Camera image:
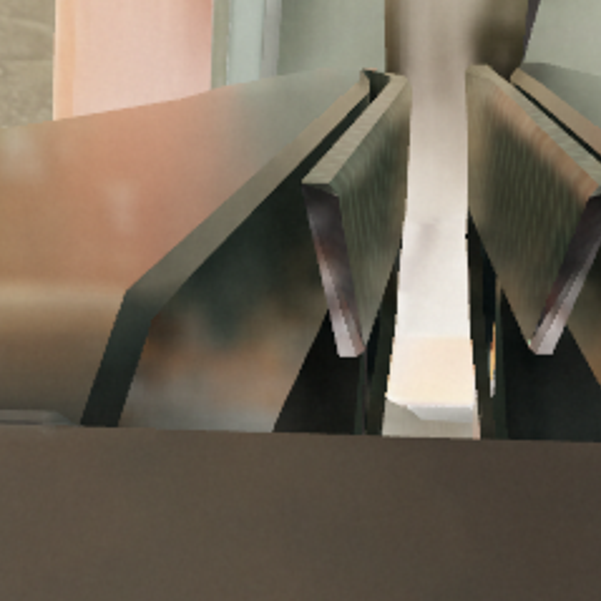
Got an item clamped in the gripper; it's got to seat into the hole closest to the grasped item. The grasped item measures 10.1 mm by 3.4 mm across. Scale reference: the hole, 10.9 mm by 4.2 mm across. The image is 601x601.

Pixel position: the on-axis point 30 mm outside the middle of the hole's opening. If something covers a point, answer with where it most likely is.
(478, 285)
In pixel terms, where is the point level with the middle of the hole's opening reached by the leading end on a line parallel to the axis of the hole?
(434, 403)
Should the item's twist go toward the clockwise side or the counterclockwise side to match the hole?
clockwise
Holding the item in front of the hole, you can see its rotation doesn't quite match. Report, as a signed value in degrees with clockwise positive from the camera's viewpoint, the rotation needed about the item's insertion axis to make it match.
+4 degrees
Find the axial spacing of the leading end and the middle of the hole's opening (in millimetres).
5.0 mm
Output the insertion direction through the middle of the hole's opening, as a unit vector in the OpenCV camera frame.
[-0.03, 0.46, 0.89]
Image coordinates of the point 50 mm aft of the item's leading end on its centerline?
(450, 76)
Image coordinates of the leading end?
(434, 388)
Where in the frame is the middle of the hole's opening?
(466, 400)
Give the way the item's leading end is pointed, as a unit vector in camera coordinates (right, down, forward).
[-0.04, 0.55, 0.83]
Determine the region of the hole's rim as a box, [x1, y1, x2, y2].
[409, 376, 523, 424]
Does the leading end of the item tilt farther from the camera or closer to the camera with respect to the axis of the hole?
closer
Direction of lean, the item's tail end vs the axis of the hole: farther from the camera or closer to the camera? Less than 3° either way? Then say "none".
farther
